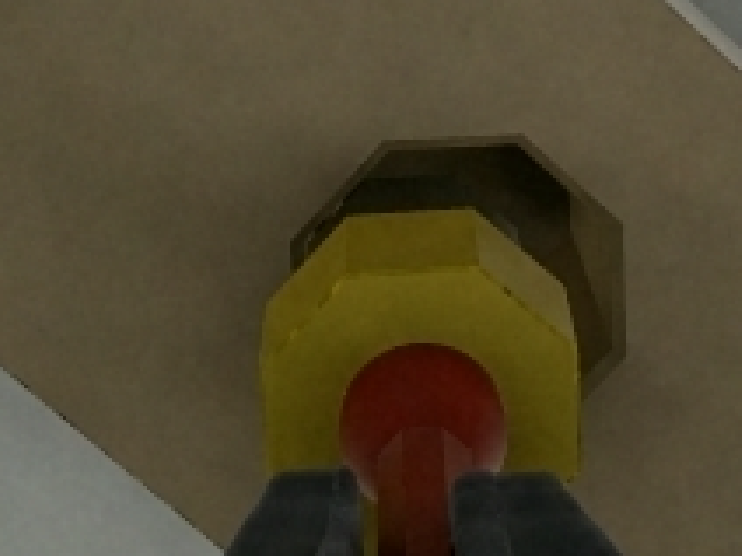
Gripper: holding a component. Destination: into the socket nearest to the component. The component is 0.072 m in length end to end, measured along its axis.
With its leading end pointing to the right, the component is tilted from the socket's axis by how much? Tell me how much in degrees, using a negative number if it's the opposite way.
1
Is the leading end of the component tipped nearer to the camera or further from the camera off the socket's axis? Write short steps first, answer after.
If it were straight, the component would be seen about 15° from end-on
It's seen about 19° from end-on
Its tail end leans 19 - 15 = 4° further from the camera, so its leading end points nearer to the camera
Answer: Nearer
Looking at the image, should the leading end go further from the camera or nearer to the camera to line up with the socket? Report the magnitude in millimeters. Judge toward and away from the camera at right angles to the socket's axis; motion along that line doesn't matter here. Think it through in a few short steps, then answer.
Leading end at [415, 274], socket at [460, 299]
Gap along the axis ≈ 2.3 mm
Pushed straight in, it lands at [414, 266]
Its miss has a component of 38.5 px nearer to the camera
Scale that way ≈ 12.32 px/mm
Offset = 38.5 / 12.32 = 3.1 mm
Answer: Further, 3.1 mm
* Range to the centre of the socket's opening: 20.5 cm
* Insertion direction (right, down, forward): [-0.07, -0.22, 0.97]
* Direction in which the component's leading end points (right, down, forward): [-0.05, -0.28, 0.96]
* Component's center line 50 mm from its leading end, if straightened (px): [441, 499]
